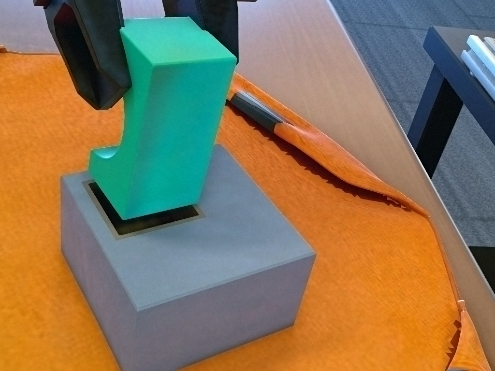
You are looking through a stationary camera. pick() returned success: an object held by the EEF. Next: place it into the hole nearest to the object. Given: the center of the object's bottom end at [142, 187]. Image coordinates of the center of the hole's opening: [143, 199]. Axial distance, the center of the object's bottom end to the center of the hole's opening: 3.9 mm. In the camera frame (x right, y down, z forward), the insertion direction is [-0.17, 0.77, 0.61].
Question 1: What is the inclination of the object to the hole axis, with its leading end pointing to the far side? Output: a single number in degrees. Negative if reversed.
-1
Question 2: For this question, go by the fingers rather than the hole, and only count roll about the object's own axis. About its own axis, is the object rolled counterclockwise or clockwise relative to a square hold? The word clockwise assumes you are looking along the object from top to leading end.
Counterclockwise
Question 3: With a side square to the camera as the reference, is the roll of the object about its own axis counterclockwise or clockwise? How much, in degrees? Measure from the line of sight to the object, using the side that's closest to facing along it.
Counterclockwise, 35°
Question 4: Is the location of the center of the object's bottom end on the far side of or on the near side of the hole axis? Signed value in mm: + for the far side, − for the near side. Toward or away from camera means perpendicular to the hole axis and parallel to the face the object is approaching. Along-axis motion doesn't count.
1.9
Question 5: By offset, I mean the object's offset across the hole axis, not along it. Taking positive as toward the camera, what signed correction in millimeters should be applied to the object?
+1.9 mm
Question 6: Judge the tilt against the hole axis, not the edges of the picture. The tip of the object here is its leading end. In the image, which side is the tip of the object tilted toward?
Left
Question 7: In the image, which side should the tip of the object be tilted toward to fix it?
Right
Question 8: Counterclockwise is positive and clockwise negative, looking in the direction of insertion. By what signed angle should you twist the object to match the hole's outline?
-4°
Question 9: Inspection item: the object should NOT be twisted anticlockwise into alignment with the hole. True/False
True
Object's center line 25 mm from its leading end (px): [154, 131]
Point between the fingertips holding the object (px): [161, 100]
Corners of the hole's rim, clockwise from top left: [87, 183], [164, 167], [199, 215], [119, 235]
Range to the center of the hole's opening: 24.7 cm
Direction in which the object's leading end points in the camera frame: [-0.25, 0.78, 0.58]
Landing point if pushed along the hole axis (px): [141, 195]
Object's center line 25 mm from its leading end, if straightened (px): [148, 130]
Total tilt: 5°
